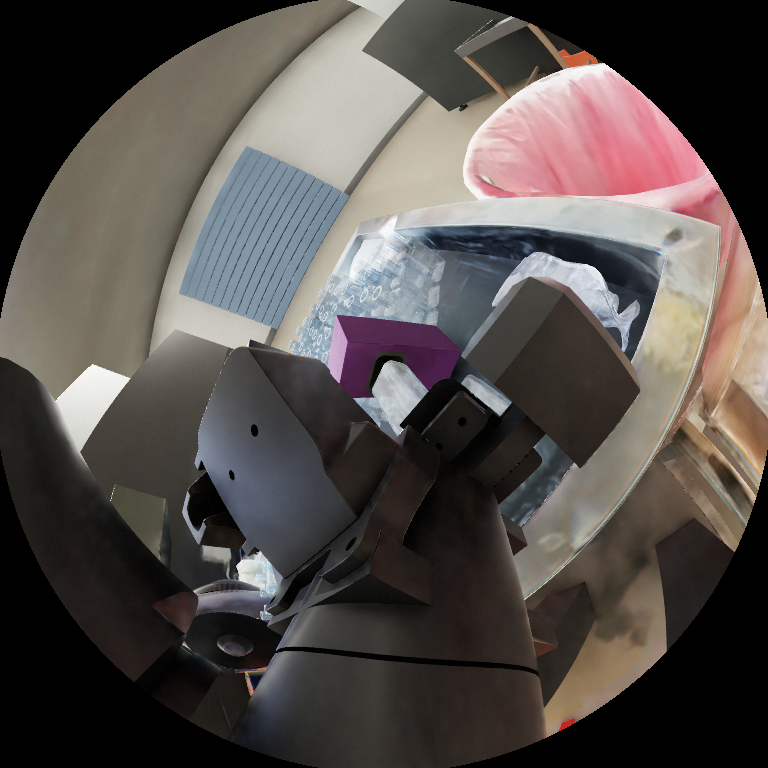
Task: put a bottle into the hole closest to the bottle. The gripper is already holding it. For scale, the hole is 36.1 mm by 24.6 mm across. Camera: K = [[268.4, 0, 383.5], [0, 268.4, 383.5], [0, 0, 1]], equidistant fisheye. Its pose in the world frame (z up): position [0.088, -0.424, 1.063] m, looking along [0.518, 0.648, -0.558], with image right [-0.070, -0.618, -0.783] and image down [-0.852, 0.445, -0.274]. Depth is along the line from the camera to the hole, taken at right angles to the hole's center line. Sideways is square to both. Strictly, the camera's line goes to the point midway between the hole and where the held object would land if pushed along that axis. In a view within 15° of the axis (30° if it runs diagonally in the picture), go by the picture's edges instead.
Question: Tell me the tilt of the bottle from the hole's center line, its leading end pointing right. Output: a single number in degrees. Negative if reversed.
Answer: -4
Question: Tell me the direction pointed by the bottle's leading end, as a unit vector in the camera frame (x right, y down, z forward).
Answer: [-0.36, -0.55, 0.75]
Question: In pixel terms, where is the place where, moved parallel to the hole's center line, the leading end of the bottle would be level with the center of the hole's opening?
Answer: [387, 376]
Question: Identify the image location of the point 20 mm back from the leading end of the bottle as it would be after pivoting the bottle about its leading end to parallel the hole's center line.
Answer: [396, 393]
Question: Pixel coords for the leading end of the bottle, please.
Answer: [388, 378]
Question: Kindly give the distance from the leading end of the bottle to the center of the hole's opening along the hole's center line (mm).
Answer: 3.1 mm
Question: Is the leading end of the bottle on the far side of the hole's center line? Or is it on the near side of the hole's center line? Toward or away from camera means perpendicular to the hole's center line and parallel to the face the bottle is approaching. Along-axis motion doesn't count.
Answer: Far side
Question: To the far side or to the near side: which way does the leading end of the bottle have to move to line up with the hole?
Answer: Near side
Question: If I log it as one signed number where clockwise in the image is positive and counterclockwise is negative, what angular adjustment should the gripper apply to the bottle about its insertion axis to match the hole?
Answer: -13°
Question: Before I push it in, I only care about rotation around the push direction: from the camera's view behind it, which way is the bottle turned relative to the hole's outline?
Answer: Clockwise
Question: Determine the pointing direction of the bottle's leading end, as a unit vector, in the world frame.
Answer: [0.88, 0.47, 0.01]
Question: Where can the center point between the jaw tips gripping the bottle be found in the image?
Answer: [430, 435]
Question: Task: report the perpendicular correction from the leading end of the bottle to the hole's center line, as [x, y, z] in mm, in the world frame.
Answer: [0.6, -1.4, 2.3]
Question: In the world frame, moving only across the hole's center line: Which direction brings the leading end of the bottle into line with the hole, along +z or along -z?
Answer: +z
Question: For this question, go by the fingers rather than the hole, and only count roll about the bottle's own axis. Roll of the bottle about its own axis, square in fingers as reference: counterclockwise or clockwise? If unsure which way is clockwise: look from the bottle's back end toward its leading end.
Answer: Counterclockwise
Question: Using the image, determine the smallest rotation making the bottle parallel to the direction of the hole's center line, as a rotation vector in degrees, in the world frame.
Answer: [0, 1, -4]
